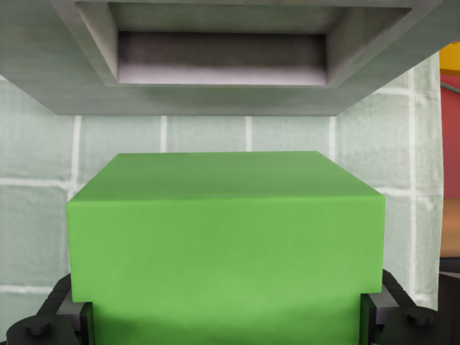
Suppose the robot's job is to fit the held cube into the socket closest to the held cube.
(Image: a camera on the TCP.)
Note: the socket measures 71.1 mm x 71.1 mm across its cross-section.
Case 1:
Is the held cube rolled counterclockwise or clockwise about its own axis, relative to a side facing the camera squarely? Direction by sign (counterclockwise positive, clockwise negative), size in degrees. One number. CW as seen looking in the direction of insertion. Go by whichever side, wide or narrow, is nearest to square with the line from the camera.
-2
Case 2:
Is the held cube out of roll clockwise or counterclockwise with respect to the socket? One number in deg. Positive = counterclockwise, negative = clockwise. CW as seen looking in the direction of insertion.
+2
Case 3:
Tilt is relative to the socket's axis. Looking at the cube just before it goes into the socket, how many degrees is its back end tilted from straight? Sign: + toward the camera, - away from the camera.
-15°
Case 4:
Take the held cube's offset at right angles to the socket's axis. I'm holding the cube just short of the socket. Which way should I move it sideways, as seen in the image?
Right.
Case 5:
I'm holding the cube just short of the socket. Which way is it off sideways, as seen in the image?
Left.
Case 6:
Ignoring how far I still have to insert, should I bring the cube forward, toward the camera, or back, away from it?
I should bring it forward.
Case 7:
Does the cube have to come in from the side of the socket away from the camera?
Yes
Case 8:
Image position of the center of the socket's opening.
[233, 53]
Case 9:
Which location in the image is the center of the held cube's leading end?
[222, 169]
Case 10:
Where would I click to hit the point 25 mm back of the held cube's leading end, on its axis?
[223, 254]
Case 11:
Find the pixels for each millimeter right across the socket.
3.7
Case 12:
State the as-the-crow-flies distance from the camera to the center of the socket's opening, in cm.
15.0 cm
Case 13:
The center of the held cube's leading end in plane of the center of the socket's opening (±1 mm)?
no
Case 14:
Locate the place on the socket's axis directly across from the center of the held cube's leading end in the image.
[234, 167]
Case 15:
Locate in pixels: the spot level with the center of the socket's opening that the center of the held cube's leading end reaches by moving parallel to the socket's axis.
[221, 60]
